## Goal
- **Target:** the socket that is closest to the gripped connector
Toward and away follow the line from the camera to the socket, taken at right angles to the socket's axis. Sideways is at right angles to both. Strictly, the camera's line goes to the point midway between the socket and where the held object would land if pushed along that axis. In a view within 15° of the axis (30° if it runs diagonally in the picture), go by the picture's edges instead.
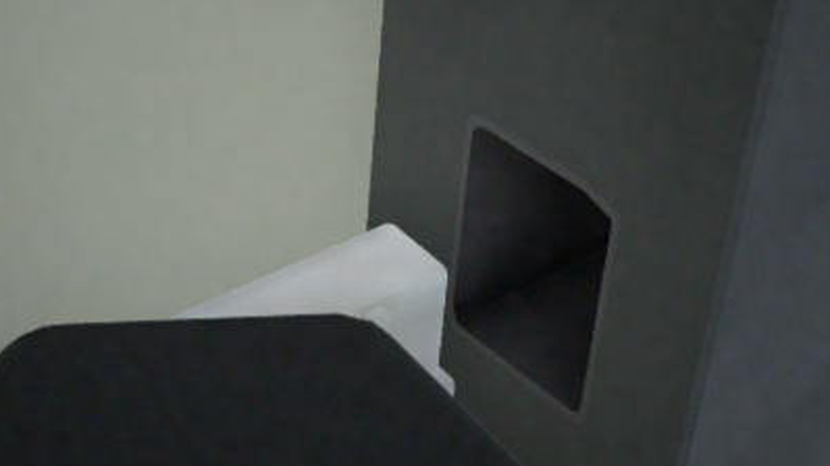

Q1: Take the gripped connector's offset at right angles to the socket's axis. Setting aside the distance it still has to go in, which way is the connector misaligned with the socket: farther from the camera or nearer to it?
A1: Nearer

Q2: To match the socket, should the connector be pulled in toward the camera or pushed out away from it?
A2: Pushed out

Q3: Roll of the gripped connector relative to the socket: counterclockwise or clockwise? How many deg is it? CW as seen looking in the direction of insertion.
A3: clockwise, 2°

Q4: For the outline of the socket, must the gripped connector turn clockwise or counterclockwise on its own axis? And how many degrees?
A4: counterclockwise, 2°

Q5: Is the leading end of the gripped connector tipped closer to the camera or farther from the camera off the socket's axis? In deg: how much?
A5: closer, 3°

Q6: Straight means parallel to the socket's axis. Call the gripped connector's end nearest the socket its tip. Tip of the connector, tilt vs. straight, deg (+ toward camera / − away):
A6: 3°

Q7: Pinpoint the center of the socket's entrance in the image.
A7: (526, 268)

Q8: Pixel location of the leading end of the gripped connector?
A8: (427, 309)

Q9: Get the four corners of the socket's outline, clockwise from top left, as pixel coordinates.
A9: (473, 120), (614, 209), (579, 416), (450, 319)

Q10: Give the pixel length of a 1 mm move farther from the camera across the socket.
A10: 12.4

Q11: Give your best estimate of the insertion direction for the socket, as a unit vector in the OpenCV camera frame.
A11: [0.77, -0.29, 0.57]

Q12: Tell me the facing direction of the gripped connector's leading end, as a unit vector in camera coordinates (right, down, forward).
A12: [0.79, -0.31, 0.53]

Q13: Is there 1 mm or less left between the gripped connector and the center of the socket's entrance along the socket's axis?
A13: no

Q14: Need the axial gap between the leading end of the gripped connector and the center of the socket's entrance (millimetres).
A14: 9 mm

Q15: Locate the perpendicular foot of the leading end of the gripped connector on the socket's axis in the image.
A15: (388, 335)

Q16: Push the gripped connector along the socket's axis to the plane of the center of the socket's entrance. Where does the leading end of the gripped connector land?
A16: (568, 242)
